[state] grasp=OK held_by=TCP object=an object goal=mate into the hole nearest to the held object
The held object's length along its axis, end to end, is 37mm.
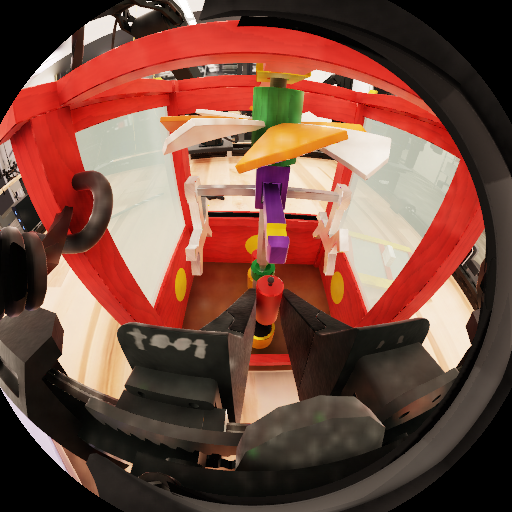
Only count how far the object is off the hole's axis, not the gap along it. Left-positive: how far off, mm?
-2.4 mm

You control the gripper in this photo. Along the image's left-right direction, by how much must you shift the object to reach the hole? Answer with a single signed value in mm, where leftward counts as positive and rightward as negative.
+2.4 mm

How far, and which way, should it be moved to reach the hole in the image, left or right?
2.4 mm left

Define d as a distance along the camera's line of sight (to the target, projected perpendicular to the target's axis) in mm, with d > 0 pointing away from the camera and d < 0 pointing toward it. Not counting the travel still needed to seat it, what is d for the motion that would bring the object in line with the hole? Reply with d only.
-2.1

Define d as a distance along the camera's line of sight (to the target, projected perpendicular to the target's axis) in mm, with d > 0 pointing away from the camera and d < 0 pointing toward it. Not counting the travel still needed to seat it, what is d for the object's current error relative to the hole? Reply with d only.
2.1
